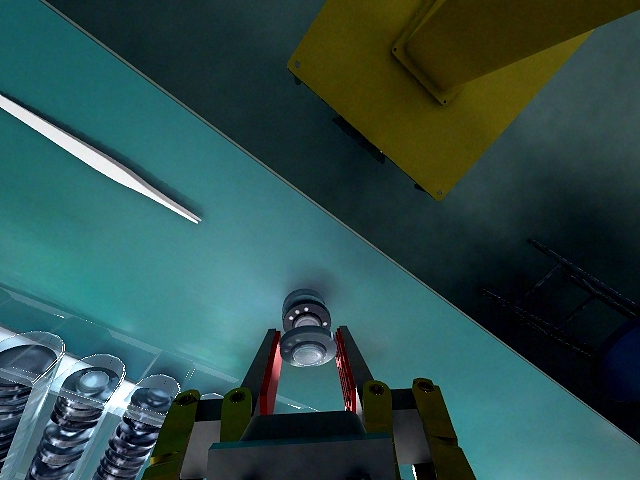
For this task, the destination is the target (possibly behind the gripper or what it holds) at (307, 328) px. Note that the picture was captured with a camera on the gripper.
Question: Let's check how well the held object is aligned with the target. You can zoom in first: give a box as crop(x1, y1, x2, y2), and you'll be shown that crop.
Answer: crop(240, 260, 370, 390)
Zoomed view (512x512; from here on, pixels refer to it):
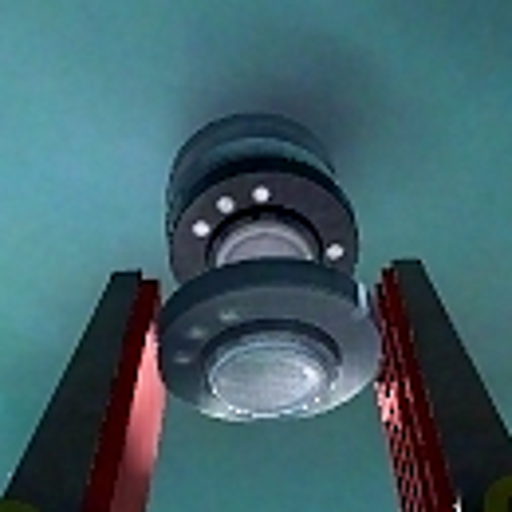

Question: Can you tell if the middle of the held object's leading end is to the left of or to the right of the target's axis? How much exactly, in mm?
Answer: 0.3 mm right

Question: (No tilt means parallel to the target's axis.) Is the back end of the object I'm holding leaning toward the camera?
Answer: No.

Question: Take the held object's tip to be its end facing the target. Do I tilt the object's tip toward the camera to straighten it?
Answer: No.

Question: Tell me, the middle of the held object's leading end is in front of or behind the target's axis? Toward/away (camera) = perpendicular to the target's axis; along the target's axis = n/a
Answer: In front
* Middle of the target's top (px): (265, 268)
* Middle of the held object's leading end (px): (268, 328)
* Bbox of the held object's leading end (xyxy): [155, 254, 380, 393]
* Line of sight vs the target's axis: 38°
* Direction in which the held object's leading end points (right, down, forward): [-0.07, -0.54, 0.84]
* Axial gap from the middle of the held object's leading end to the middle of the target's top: 23.3 mm
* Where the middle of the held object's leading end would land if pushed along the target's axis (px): (265, 237)
